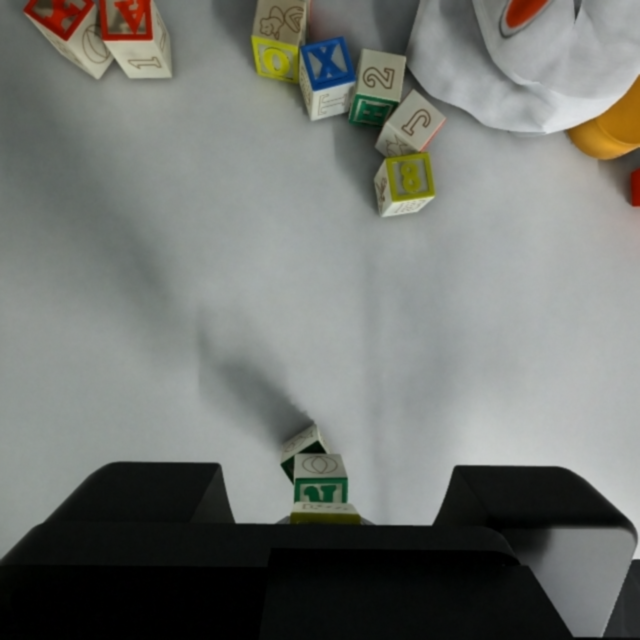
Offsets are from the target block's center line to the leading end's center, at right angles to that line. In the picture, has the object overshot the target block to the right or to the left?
It has overshot to the left.

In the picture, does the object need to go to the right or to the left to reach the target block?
It needs to go to the right.

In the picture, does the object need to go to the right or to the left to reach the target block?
It needs to go to the right.

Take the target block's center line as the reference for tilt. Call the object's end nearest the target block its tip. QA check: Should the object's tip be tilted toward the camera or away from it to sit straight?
The tip should be tilted 25° toward the camera.

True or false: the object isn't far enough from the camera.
False

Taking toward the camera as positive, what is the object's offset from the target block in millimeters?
-4.1 mm
